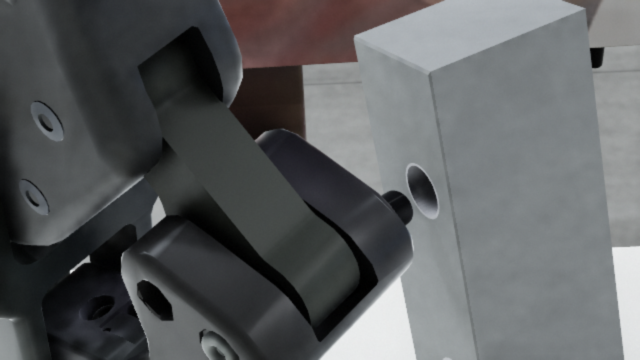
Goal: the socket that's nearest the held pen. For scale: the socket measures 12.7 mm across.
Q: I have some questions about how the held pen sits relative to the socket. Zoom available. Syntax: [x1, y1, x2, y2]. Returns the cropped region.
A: [360, 140, 470, 250]
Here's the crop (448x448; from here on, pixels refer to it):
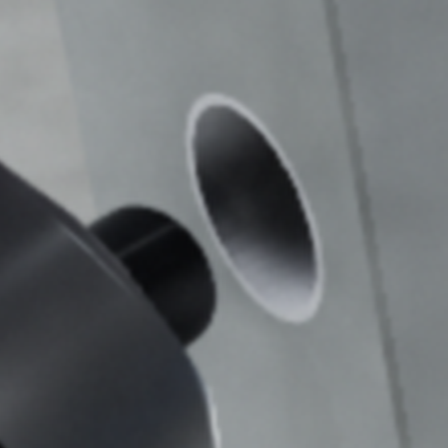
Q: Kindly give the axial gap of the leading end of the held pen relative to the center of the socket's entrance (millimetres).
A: 4
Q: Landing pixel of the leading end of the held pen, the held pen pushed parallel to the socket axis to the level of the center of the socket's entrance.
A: (224, 242)
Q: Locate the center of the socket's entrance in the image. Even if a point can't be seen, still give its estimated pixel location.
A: (253, 208)
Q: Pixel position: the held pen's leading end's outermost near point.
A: (208, 244)
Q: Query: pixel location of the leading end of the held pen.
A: (160, 270)
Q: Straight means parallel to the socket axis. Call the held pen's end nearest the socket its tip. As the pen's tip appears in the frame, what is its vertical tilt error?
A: Tip tilted up
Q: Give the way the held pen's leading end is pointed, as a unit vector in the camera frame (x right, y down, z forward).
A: [0.62, -0.40, 0.67]
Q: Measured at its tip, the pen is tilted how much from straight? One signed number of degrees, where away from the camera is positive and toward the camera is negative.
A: +22°
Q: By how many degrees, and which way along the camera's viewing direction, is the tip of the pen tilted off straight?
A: 22° away from the camera
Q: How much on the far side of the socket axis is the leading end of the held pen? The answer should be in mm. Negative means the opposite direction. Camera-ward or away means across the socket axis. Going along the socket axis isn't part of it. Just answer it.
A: 6
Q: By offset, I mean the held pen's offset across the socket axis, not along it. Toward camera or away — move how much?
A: 6 mm toward the camera.
